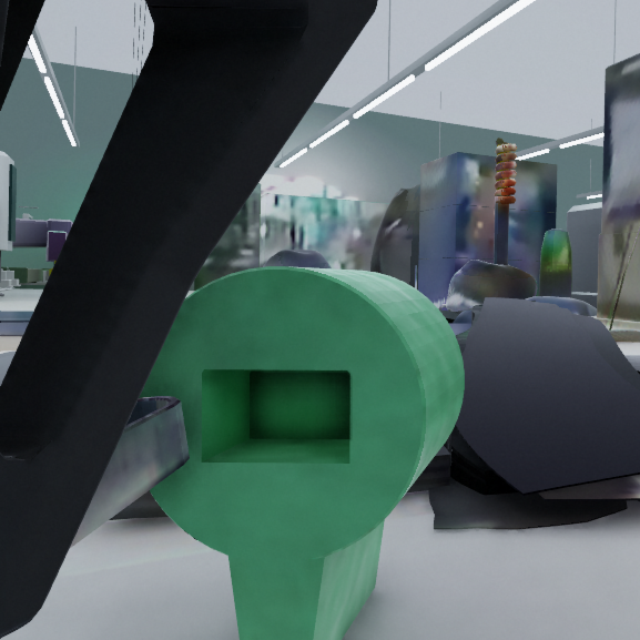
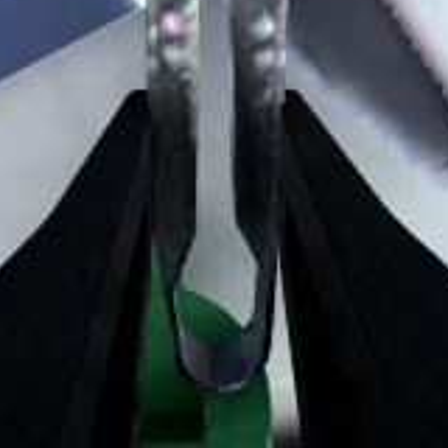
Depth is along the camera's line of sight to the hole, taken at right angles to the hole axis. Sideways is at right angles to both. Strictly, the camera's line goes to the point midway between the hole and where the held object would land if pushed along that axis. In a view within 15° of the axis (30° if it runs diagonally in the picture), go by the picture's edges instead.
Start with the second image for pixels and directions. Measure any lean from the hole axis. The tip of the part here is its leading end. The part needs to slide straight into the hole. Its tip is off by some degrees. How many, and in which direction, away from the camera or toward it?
4 degrees, toward the camera.

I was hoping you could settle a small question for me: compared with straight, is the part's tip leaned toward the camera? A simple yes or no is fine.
Yes

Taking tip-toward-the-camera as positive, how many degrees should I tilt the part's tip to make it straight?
-4 degrees

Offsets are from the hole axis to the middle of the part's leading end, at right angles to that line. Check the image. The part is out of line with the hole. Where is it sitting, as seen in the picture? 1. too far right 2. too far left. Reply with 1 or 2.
1

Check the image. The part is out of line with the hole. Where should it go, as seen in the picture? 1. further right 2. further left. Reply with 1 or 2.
2

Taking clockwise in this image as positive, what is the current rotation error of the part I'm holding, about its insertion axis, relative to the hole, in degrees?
-6°

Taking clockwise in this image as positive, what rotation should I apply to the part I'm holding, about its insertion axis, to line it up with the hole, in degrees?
+6°

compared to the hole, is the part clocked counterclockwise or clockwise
counterclockwise

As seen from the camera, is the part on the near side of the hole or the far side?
near

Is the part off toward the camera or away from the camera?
toward the camera

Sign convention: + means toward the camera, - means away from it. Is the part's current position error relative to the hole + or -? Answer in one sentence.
The error is +.
